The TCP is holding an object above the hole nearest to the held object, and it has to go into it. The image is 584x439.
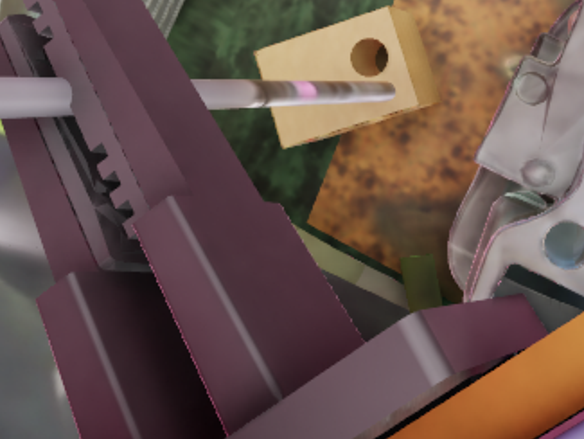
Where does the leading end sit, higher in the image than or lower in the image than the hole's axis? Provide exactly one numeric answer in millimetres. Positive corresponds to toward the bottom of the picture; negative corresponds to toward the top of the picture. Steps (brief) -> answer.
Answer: Leading end at (387, 91), hole at (369, 57)
Gap along the axis ≈ 22.7 mm
Pushed straight in, it lands at (404, 90)
Its miss has a component of 32.9 px toward the bottom of the picture
Scale that way ≈ 3.56 px/mm
Offset = 32.9 / 3.56 = 9.2 mm
So: 9.2

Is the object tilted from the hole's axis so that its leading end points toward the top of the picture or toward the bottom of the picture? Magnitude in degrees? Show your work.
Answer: Leading end at (387, 91)
50 mm back along its center line: (317, 92)
If it were straight, that would be at (339, 94)
The difference has a component of 2.2 px toward the top of the picture
At about 4.81 px/mm, that's 2.2 / 4.81 = 0.5 mm
Its tail end leans asin(0.5 / 50) = 1° that way, so its leading end points toward the bottom of the picture
So: 1 degree down

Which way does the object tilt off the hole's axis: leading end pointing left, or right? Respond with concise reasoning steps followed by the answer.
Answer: Leading end at (387, 91)
50 mm back along its center line: (317, 92)
If it were straight, that would be at (339, 94)
The difference has a component of 22.5 px left
At about 4.62 px/mm, that's 22.5 / 4.62 = 4.9 mm
Its tail end leans asin(4.9 / 50) = 6° that way, so its leading end points right
So: Right

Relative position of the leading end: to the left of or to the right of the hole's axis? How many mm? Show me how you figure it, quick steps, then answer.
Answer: Leading end at (387, 91), hole at (369, 57)
Gap along the axis ≈ 22.7 mm
Pushed straight in, it lands at (404, 90)
Its miss has a component of 34.8 px right
Scale that way ≈ 3.48 px/mm
Offset = 34.8 / 3.48 = 10.0 mm
So: 10.0 mm right

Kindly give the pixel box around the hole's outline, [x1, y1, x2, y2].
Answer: [350, 38, 388, 76]

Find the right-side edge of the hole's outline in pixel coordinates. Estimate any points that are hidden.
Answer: (388, 57)

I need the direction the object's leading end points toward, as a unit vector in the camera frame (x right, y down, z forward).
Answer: [0.34, 0.07, 0.94]

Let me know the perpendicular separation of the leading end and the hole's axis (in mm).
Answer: 13.6
